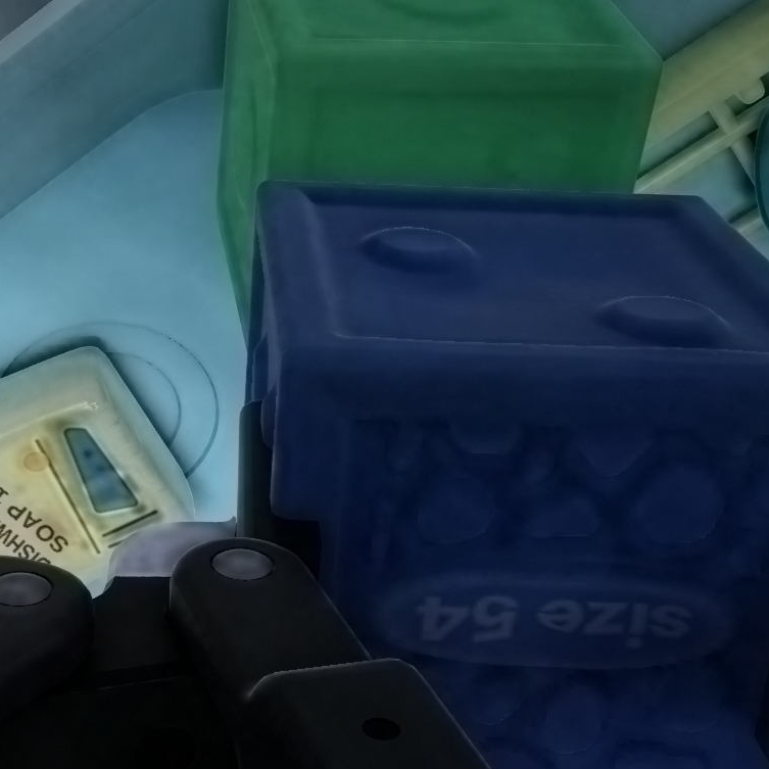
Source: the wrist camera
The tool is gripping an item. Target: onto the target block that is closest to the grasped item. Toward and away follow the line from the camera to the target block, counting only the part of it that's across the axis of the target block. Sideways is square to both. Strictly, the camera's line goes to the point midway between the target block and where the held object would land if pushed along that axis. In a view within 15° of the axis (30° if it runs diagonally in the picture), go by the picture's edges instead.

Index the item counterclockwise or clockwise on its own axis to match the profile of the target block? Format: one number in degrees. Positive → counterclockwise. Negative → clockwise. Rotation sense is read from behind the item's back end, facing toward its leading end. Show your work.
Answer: Across its leading end, its midline runs from (245, 378) to (668, 394)
Matched to the target block, that would run from (245, 375) to (667, 397)
So it's rolled about 1° counterclockwise
Answer: -1
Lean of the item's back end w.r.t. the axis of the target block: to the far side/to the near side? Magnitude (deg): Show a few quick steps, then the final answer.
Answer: If it were straight, the item would be seen about 38° from end-on
It's seen about 27° from end-on
Its back end leans 38 - 27 = 11° to the near side, so its leading end points to the far side
Answer: 11 degrees to the near side
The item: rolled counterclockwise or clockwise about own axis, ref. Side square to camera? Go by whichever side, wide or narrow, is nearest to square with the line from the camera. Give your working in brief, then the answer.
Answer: Across its leading end, its midline runs from (245, 378) to (668, 394)
Square to the camera, that would run from (258, 454) to (664, 314)
So it's rolled about 24° clockwise
Answer: clockwise
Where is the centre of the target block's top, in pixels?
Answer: (447, 230)
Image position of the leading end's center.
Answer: (456, 386)
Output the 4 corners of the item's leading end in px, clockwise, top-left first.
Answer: (256, 175), (705, 191), (635, 575), (234, 558)
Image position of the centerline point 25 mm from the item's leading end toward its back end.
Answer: (490, 481)
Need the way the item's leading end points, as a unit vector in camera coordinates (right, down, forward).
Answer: [0.04, -0.40, 0.92]
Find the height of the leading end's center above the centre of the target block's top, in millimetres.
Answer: 36.1
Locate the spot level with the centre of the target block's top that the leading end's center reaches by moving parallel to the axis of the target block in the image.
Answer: (397, 246)
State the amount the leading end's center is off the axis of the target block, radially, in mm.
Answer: 7.7
